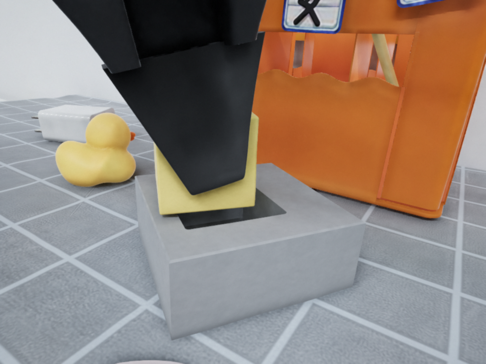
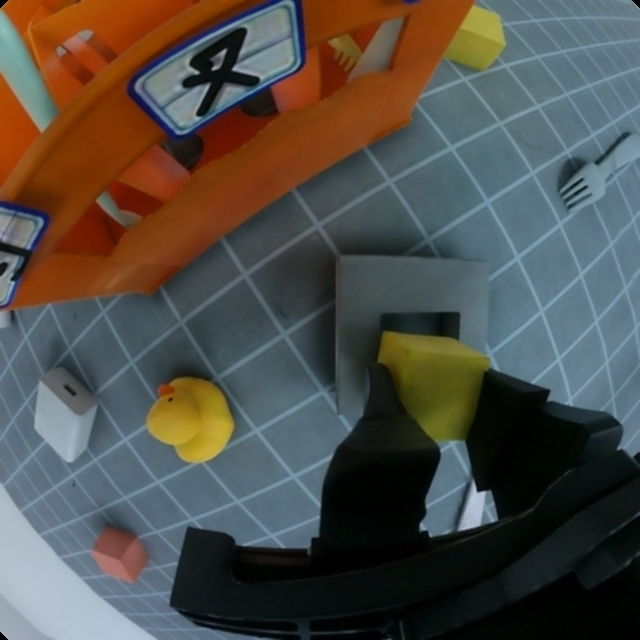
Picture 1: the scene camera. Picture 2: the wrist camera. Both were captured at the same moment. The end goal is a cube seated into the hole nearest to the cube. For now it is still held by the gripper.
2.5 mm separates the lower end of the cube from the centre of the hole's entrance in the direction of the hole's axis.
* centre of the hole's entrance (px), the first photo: (221, 199)
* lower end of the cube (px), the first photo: (201, 191)
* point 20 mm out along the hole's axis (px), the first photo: (222, 152)
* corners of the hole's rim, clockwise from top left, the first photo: (162, 187), (245, 178), (288, 213), (186, 230)
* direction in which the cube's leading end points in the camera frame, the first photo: [-0.04, 0.91, 0.40]
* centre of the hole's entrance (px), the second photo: (420, 354)
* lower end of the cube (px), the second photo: (411, 371)
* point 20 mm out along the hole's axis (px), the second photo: (434, 365)
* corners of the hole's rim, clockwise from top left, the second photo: (379, 311), (460, 311), (454, 393), (376, 397)
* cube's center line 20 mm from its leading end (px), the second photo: (426, 385)
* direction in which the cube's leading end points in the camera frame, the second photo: [-0.01, -0.14, 0.99]
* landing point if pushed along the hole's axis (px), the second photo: (409, 369)
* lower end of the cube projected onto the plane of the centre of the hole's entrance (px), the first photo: (201, 197)
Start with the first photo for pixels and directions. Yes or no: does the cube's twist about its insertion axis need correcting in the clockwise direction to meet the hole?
No
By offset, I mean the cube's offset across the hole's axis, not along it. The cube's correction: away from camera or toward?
Toward the camera.
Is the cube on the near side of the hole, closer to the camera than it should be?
No
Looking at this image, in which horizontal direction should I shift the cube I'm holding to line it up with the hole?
To the right.
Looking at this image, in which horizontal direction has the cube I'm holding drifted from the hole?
To the left.
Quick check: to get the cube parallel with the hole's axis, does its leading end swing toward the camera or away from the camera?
toward
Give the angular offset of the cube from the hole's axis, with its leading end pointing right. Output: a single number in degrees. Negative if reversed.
0.6
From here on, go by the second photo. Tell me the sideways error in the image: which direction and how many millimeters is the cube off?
Left, 4.5 mm
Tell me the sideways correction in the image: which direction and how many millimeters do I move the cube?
Right, 4.5 mm
